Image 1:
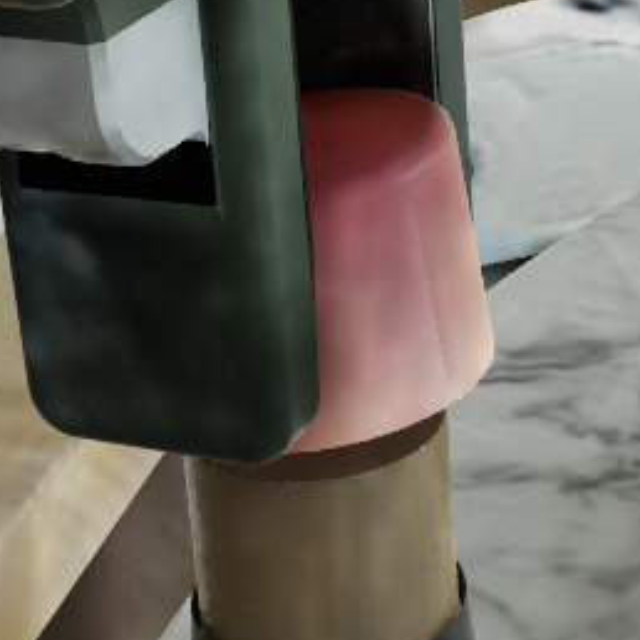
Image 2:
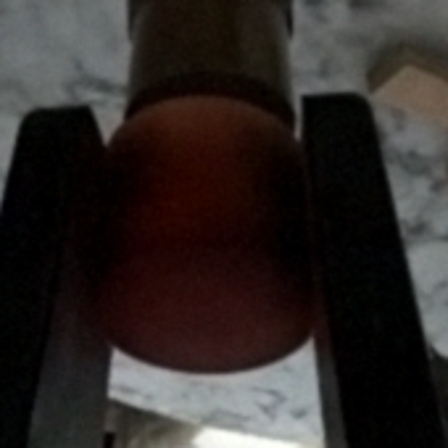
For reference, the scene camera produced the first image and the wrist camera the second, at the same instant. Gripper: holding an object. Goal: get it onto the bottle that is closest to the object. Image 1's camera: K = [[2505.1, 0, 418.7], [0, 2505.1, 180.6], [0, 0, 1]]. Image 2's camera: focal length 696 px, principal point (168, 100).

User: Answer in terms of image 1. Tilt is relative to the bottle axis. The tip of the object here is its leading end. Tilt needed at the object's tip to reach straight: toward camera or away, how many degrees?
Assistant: Away, 4°
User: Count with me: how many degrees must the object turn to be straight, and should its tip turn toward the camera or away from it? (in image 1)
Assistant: 4 degrees, away from the camera.
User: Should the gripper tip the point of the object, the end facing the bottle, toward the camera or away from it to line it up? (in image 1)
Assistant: Away from it
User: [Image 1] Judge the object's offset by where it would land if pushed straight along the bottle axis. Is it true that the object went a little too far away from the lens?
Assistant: No
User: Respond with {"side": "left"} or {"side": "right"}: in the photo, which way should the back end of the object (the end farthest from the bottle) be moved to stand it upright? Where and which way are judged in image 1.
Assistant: {"side": "right"}
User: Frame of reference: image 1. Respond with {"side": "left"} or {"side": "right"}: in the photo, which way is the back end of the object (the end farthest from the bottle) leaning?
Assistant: {"side": "left"}
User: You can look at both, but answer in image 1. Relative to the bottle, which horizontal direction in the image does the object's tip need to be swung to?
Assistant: Left
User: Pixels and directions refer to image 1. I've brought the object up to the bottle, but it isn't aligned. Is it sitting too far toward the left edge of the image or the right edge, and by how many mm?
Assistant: The right edge, 2.1 mm
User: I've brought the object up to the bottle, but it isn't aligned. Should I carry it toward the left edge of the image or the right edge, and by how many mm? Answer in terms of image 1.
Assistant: The left edge, 2.1 mm
